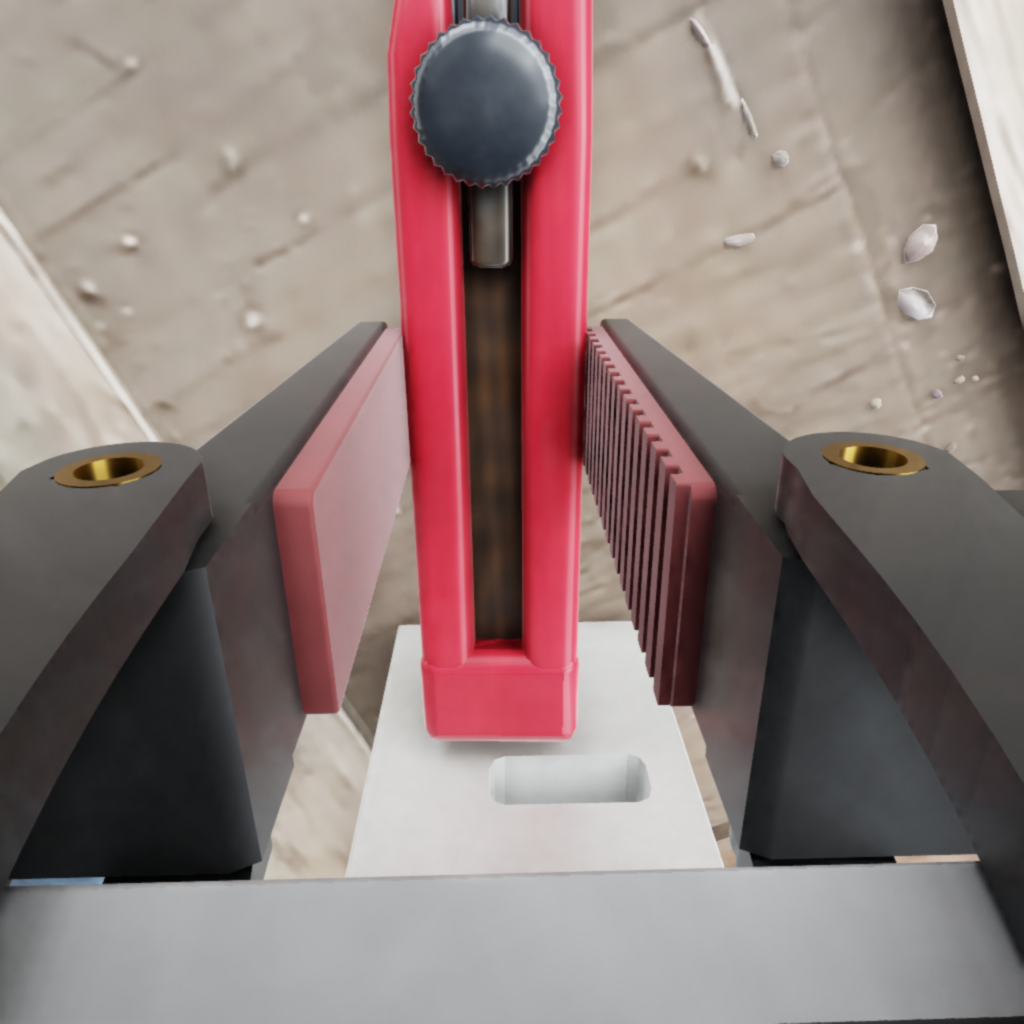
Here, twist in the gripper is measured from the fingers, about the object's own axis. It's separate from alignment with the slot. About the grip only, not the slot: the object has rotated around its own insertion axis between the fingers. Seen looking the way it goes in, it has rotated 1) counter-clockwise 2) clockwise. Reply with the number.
2

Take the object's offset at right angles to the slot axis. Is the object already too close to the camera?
No

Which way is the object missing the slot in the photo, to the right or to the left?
It's missing it to the left.

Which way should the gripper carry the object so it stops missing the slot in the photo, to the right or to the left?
It should carry it to the right.

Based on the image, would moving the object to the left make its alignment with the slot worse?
Yes

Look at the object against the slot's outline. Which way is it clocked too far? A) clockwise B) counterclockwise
A
